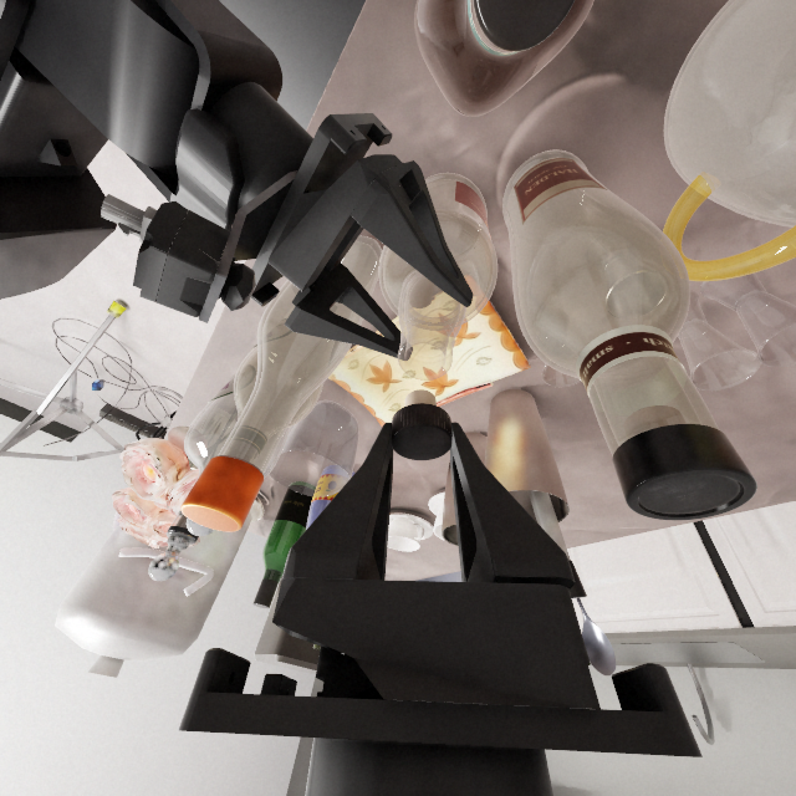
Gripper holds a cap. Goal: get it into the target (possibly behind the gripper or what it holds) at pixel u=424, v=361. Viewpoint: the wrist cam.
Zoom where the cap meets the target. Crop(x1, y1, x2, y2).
crop(320, 340, 490, 510)
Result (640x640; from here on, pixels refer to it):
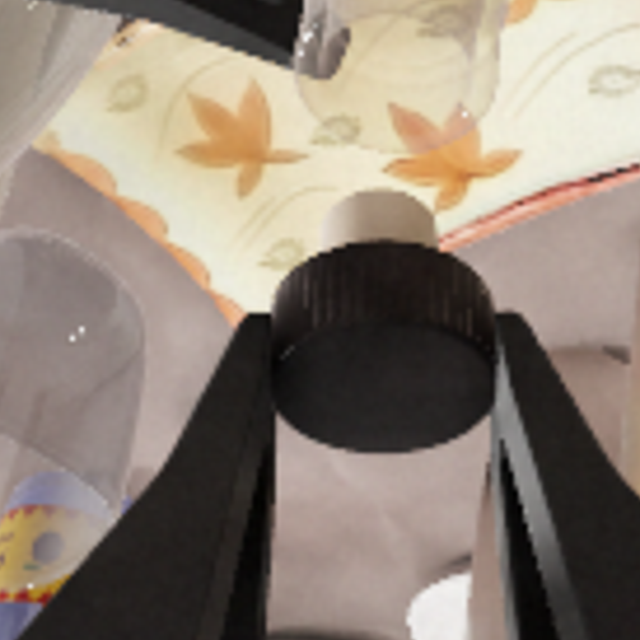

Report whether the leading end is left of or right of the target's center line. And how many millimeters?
1 mm right

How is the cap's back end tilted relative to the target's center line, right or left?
right

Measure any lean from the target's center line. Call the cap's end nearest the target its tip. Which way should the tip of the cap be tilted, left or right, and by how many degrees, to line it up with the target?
Right, 7 degrees

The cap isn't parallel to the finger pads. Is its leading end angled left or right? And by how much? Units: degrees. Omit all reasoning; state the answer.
0°

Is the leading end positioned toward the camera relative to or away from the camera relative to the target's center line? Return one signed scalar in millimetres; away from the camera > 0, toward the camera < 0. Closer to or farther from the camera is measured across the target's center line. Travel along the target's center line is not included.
3

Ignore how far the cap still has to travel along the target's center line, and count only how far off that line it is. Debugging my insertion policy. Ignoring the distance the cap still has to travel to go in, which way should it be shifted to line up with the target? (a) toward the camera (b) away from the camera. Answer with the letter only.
a

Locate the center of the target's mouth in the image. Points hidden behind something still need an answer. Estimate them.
(393, 80)

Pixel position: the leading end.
(379, 224)

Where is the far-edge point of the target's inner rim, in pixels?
(385, 138)

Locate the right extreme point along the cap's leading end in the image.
(436, 227)

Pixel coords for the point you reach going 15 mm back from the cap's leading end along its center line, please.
(381, 312)

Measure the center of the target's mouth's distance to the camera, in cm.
18.7 cm

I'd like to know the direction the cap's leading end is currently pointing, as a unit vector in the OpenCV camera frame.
[0.03, -0.73, 0.68]

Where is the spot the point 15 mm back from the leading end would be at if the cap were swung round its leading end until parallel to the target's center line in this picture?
(367, 310)

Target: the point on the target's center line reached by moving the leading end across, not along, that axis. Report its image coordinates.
(375, 209)

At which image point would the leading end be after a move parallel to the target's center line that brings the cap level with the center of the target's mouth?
(397, 96)
